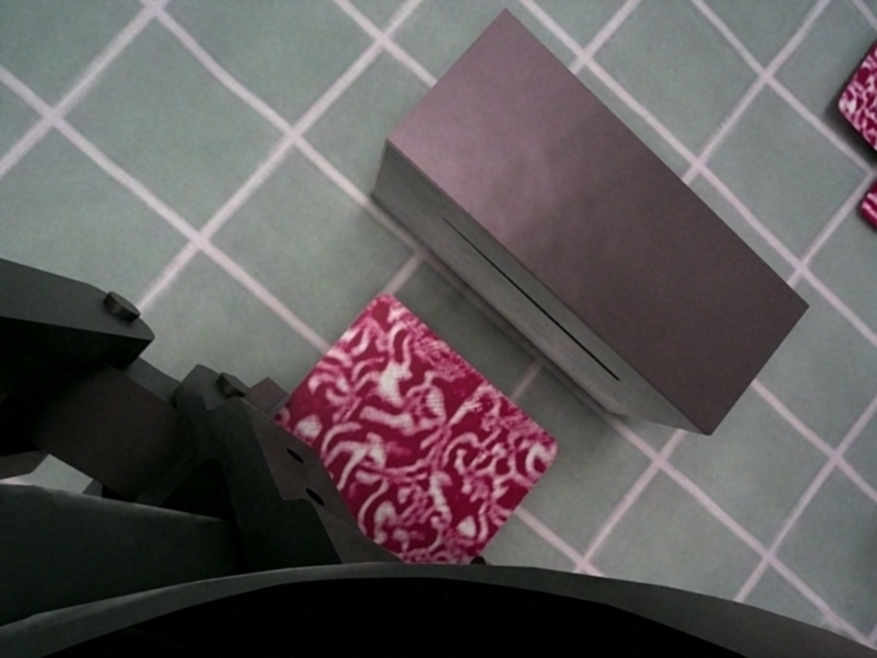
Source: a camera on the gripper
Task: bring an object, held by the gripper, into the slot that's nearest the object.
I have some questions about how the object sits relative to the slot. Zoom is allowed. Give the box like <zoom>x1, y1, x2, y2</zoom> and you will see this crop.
<zoom>290, 50, 760, 520</zoom>
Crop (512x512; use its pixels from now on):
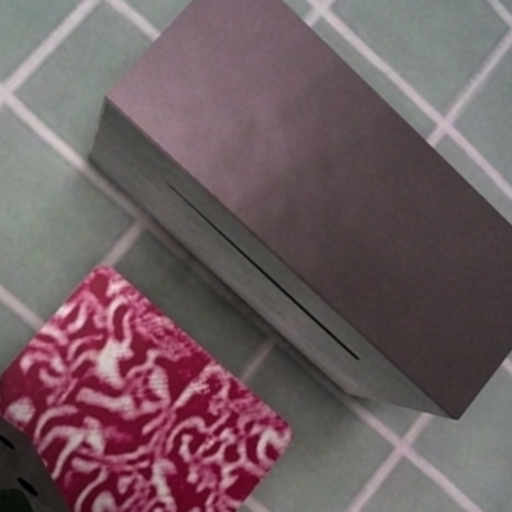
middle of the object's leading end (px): (202, 347)
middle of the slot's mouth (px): (264, 273)
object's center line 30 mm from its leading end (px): (110, 458)
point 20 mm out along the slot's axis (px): (206, 343)
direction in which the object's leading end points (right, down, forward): [0.64, -0.75, 0.16]
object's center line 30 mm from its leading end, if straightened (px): (110, 458)
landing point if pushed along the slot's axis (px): (266, 272)
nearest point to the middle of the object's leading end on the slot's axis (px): (201, 348)
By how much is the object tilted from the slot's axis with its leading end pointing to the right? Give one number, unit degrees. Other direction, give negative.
0
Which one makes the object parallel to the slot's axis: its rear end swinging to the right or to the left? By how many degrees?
0°
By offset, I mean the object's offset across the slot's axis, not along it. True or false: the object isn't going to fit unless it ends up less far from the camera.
False
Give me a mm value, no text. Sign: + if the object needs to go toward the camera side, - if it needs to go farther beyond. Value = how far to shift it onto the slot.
-1.7
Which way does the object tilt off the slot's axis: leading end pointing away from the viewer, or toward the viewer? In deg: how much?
away, 2°
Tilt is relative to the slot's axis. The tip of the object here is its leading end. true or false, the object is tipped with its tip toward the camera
false
